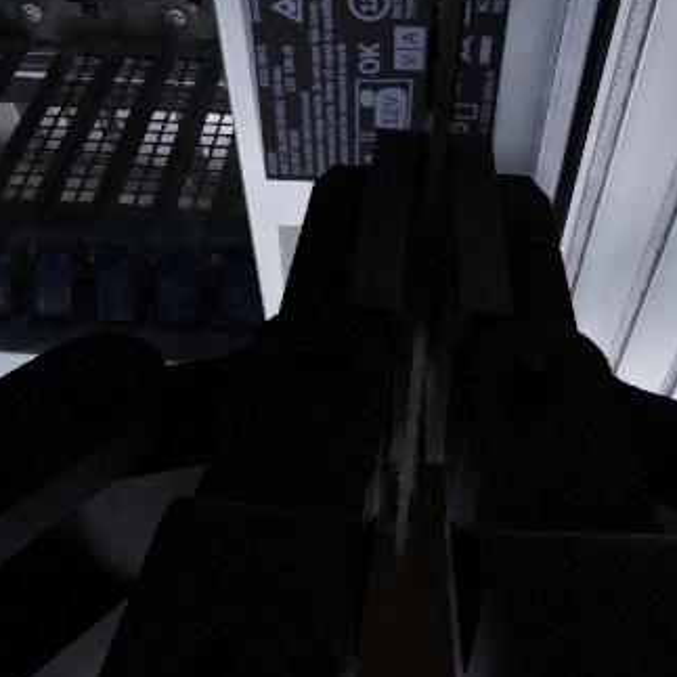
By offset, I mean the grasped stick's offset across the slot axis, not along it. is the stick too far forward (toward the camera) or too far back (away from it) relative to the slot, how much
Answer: too far forward, 9.3 mm
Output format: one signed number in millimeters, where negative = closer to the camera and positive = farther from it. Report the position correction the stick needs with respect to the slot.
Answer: 9.3
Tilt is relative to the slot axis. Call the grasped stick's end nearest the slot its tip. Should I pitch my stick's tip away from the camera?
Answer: Yes.
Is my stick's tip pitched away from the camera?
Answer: No.
